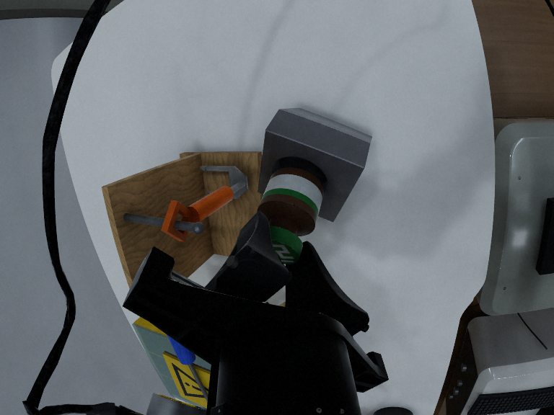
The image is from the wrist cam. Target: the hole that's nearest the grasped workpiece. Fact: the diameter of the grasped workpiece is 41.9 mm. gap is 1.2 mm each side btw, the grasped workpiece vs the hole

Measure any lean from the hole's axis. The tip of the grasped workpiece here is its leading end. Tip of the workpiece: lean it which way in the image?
Right
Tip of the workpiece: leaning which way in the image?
Left
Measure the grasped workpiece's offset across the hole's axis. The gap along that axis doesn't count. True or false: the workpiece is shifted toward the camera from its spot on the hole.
False
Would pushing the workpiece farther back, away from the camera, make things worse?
Yes
